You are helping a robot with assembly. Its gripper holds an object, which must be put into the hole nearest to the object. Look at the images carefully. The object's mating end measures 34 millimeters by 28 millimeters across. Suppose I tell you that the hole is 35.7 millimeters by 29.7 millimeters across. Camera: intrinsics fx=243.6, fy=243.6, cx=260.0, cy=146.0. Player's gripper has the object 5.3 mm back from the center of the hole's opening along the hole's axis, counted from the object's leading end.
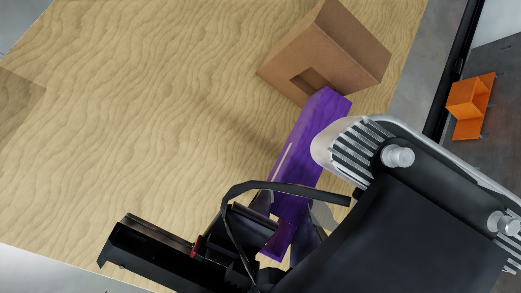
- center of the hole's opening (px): (311, 83)
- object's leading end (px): (329, 100)
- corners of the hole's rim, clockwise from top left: (288, 80), (311, 66), (336, 88), (311, 98)
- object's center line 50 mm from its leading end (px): (306, 148)
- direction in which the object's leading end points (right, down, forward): [0.46, -0.86, 0.24]
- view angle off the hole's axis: 58 degrees
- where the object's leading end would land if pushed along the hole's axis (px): (331, 95)
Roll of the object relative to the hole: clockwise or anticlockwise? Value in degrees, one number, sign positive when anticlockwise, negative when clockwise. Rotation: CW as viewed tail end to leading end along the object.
9
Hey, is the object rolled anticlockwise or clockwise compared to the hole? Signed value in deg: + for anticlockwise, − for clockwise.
9
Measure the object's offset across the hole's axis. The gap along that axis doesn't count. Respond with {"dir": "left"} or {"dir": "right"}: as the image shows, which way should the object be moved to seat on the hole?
{"dir": "left"}
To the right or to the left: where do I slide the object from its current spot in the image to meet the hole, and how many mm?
To the left, 20.6 mm
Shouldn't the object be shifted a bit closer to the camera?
Yes
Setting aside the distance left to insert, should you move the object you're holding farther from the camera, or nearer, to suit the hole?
Nearer
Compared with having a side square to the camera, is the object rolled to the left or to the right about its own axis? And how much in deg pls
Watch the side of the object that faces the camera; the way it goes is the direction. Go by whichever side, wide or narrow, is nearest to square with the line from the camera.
right, 20 degrees
